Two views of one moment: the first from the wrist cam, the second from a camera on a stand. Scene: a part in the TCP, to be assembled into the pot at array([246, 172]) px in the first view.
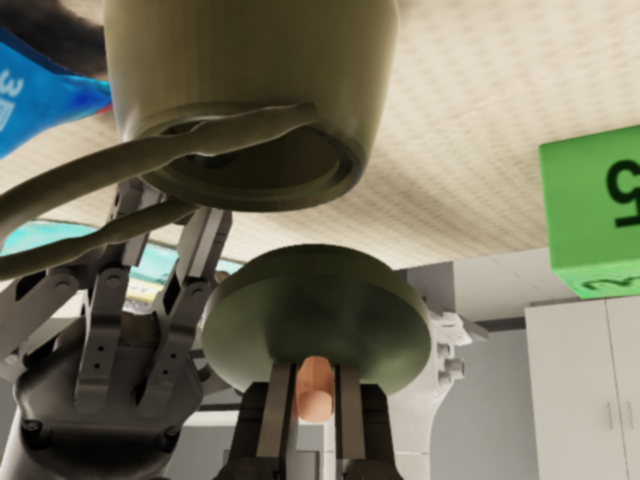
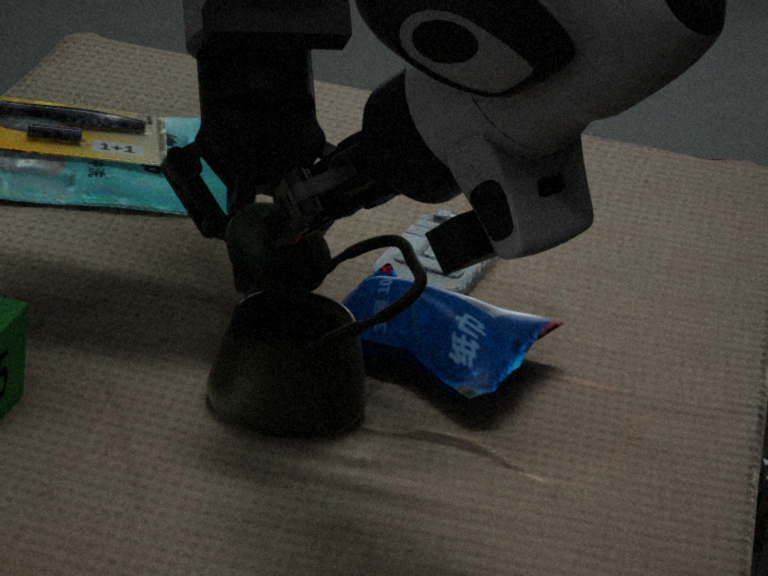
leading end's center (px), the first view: [317, 309]
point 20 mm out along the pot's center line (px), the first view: [242, 231]
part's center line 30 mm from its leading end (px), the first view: [314, 396]
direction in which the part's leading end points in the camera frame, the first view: [0.03, -0.71, 0.71]
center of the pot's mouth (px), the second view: [295, 316]
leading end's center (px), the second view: [270, 260]
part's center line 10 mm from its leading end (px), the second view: [277, 249]
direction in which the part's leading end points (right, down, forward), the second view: [-0.43, 0.62, 0.65]
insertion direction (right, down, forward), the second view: [-0.12, 0.89, 0.45]
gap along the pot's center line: 43.2 mm
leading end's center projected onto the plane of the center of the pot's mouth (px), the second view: [263, 323]
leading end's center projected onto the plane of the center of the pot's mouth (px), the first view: [319, 178]

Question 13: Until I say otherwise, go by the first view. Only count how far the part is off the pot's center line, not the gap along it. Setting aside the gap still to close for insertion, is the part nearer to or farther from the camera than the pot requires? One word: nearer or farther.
farther

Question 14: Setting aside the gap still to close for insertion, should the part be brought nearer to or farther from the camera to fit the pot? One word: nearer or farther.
nearer

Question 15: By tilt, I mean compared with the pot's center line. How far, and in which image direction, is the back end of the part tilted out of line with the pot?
2.5° to the left

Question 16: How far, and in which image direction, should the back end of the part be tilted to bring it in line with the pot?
2.5° to the right

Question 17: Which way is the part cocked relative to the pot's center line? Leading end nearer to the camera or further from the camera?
further

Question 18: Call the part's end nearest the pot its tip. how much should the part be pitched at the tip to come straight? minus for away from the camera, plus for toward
+26.4°
